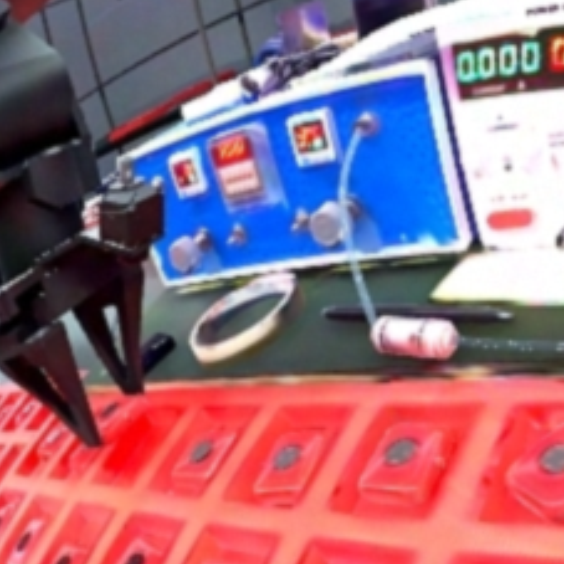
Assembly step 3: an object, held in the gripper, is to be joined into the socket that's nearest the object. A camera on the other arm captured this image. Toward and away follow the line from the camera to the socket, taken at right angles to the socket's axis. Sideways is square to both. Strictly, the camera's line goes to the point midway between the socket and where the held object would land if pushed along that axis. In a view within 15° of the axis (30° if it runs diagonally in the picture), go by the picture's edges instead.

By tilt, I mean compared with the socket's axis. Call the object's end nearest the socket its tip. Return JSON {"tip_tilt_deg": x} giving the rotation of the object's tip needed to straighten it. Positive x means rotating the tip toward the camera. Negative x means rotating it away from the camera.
{"tip_tilt_deg": -4}
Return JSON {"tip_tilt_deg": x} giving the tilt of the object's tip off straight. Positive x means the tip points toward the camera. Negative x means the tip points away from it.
{"tip_tilt_deg": 4}
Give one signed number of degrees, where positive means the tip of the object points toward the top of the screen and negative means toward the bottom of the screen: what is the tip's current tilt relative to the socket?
-8
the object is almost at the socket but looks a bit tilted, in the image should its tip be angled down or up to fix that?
its tip should be angled up.
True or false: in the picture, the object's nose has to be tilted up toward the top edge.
True
